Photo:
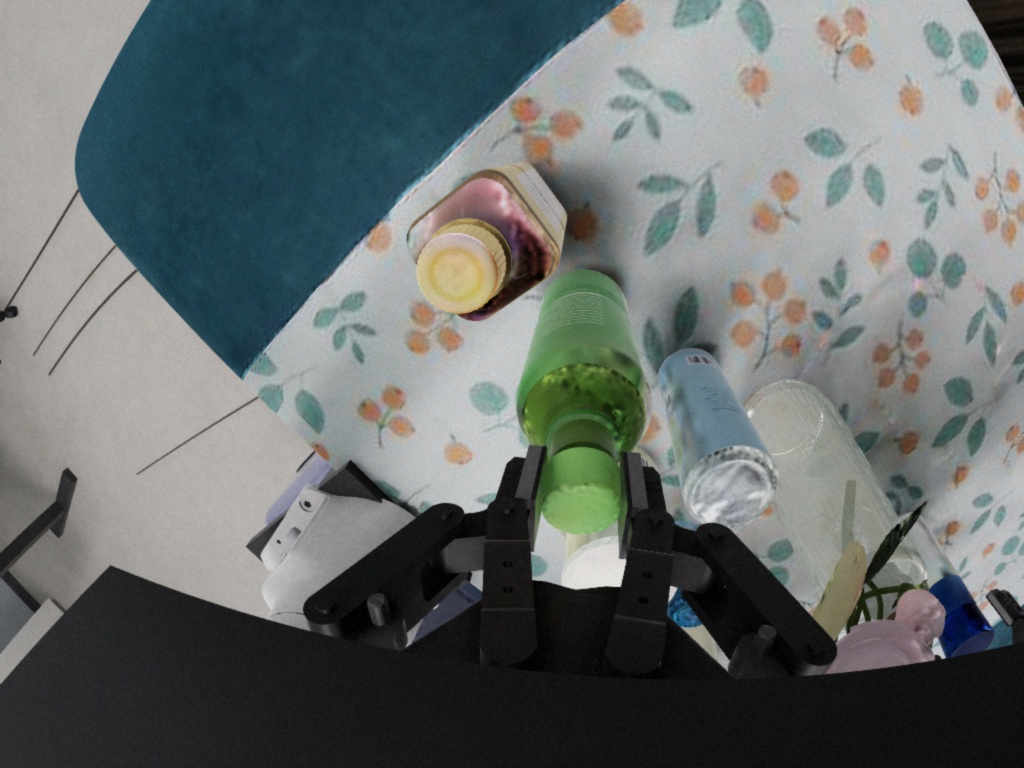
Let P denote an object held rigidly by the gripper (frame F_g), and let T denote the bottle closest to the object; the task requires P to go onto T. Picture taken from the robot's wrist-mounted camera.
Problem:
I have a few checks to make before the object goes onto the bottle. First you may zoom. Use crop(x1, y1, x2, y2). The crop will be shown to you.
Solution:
crop(510, 390, 640, 520)
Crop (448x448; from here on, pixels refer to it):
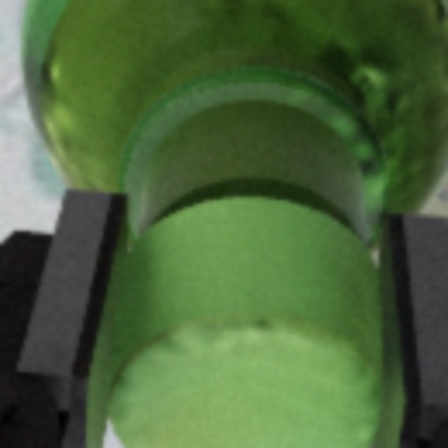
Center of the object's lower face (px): (248, 294)
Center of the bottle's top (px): (252, 277)
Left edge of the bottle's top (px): (133, 275)
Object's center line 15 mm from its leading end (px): (245, 396)
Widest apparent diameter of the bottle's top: 235 px
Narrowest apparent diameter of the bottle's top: 192 px
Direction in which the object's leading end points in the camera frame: [0.11, -0.58, 0.81]
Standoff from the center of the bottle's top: 2.6 mm
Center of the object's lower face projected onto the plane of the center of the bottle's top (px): (248, 281)

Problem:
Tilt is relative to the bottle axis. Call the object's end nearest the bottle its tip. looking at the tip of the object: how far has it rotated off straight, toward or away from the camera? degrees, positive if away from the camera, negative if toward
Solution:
-10°

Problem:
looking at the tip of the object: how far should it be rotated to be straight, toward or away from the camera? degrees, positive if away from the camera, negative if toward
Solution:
+10°
